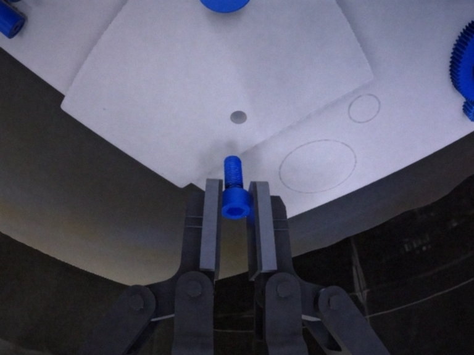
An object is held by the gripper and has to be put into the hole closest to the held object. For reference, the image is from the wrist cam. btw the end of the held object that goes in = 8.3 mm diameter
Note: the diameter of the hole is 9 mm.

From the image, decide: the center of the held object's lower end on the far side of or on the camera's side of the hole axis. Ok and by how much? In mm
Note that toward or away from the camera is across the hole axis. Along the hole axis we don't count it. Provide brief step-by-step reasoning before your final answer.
Leading end at [232, 161], hole at [238, 117]
Gap along the axis ≈ 27.5 mm
Pushed straight in, it lands at [233, 125]
Its miss has a component of 8.2 px away from the camera
Scale that way ≈ 1.42 px/mm
Offset = 8.2 / 1.42 = 5.8 mm
Answer: 5.8 mm to the far side
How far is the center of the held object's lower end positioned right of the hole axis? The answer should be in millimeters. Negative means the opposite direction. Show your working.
Leading end at [232, 161], hole at [238, 117]
Gap along the axis ≈ 27.5 mm
Pushed straight in, it lands at [233, 125]
Its miss has a component of 5.1 px left
Scale that way ≈ 1.8 px/mm
Offset = 5.1 / 1.8 = 2.8 mm
Answer: -2.8
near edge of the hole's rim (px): [238, 111]
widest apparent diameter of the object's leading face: 17 px
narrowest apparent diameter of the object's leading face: 11 px
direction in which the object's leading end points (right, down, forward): [-0.06, -0.78, 0.62]
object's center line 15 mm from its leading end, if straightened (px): [232, 185]
